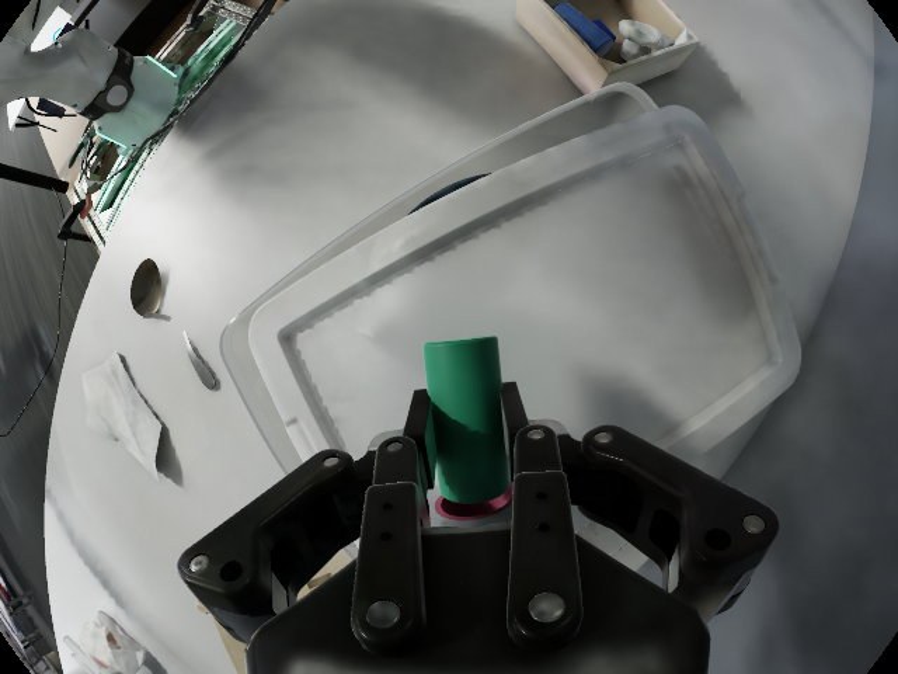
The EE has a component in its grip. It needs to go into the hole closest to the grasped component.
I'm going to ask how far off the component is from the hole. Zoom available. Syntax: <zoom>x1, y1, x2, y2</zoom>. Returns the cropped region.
<zoom>360, 310, 640, 590</zoom>
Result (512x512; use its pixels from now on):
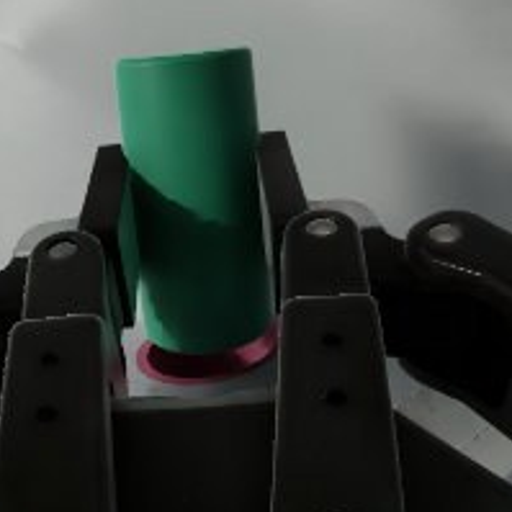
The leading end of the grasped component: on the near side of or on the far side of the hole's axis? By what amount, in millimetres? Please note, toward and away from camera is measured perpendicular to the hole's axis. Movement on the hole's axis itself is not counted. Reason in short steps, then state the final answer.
Leading end at x=208, y=326, hole at x=212, y=343
Gap along the axis ≈ 4.3 mm
Pushed straight in, it lands at x=212, y=343
Its miss has a component of 0.2 px to the far side
Scale that way ≈ 1.96 px/mm
Offset = 0.2 / 1.96 = 0.1 mm
=> 0.1 mm to the far side
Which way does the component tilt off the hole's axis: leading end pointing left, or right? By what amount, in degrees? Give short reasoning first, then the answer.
Leading end at x=208, y=326
50 mm back along its center line: x=187, y=106
If it were straight, that would be at x=160, y=111
The difference has a component of 27.1 px right
At about 4.82 px/mm, that's 27.1 / 4.82 = 5.6 mm
Its rear end leans asin(5.6 / 50) = 6° that way, so its leading end points left
=> 6° left
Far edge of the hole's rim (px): x=206, y=316
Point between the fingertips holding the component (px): x=196, y=181
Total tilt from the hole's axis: 6°
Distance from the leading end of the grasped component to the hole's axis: 0.1 mm
